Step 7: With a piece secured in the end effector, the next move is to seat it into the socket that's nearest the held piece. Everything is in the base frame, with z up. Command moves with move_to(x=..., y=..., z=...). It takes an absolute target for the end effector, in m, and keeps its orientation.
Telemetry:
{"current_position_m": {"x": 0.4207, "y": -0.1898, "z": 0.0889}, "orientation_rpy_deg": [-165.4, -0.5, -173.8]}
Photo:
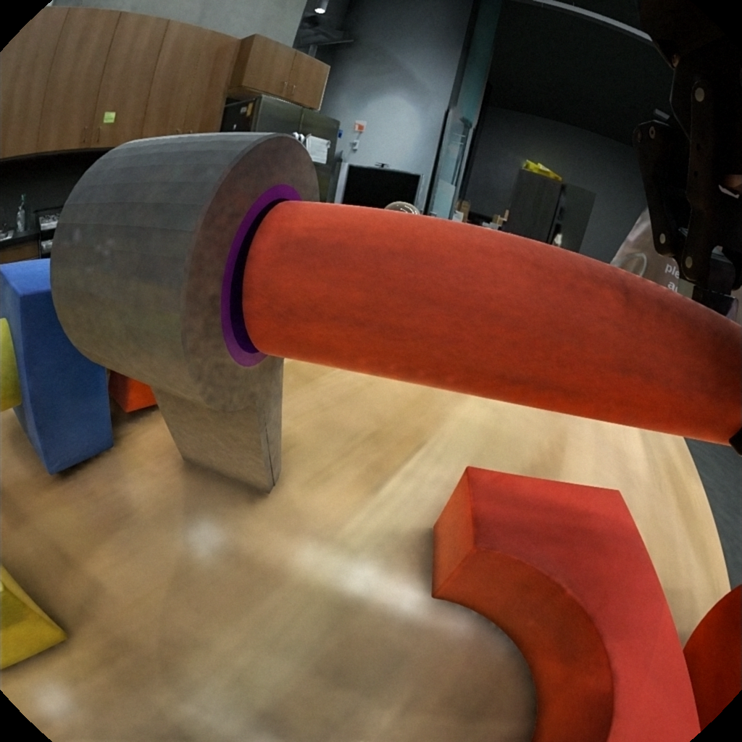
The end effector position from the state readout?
{"x": 0.4207, "y": -0.1898, "z": 0.0889}

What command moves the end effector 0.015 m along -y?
move_to(x=0.4207, y=-0.2048, z=0.0889)
